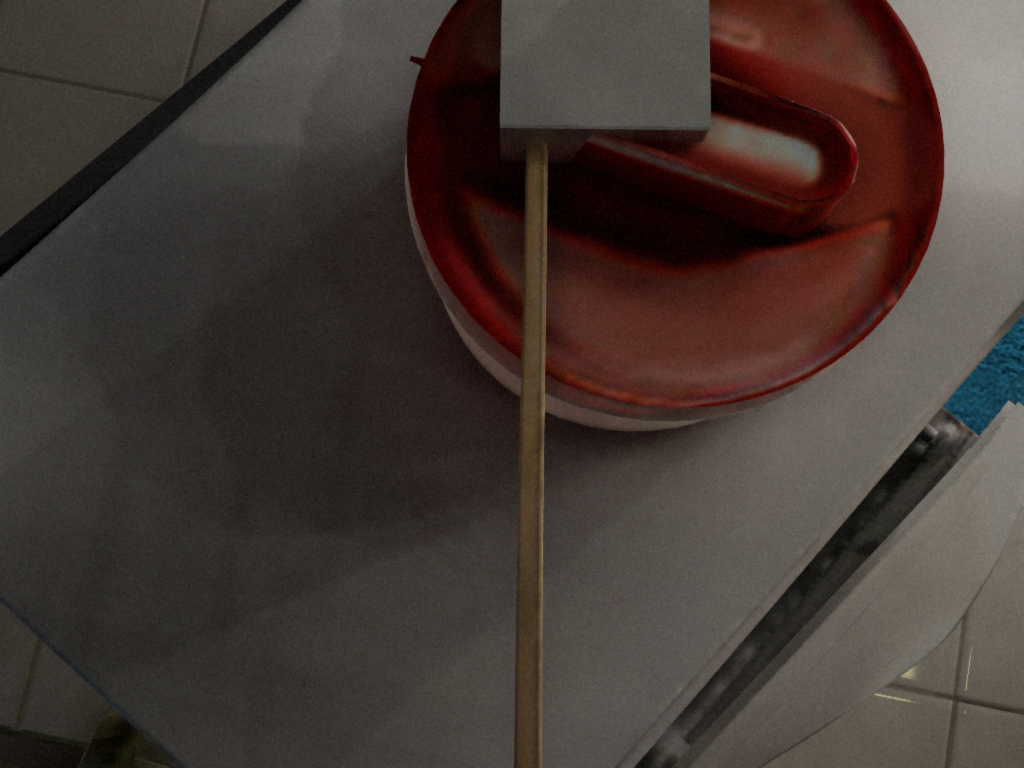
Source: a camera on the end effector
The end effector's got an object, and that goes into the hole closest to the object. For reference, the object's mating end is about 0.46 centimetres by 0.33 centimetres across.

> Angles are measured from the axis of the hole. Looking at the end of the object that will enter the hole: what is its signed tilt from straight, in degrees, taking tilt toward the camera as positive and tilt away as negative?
-7.6°

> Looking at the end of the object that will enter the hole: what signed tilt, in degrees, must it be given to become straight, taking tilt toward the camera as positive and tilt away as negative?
7.6°

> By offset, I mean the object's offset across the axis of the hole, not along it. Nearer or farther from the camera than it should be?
nearer
